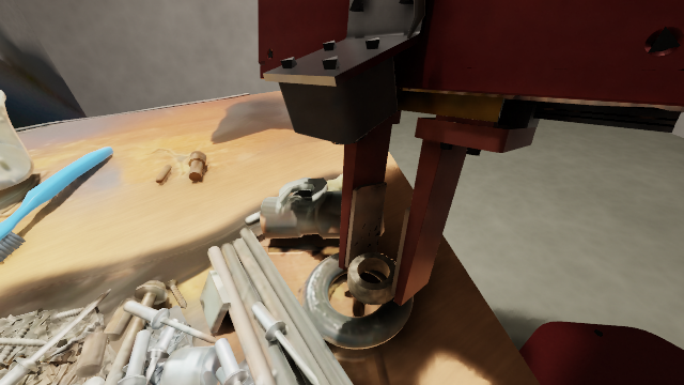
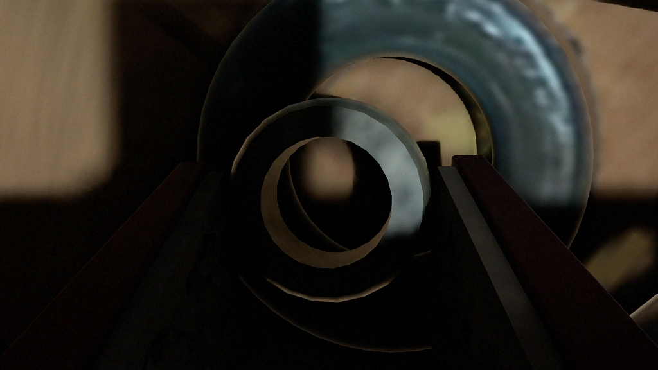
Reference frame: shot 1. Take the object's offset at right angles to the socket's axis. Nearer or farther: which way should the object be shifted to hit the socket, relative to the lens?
Farther
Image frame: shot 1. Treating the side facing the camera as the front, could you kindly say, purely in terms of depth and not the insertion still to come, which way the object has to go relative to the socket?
Toward the back
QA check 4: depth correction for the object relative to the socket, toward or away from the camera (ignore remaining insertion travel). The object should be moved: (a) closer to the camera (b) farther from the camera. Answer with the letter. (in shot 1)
b
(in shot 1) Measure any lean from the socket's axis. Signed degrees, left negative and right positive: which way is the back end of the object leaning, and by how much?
+3°
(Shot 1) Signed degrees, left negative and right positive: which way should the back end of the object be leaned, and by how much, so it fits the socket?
-3°
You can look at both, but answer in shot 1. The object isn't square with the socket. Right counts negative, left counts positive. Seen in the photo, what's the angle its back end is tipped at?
-3°
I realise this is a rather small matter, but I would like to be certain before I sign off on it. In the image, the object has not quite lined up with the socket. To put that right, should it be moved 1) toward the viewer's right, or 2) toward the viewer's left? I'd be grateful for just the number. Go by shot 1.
2
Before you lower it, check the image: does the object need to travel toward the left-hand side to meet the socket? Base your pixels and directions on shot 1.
Yes
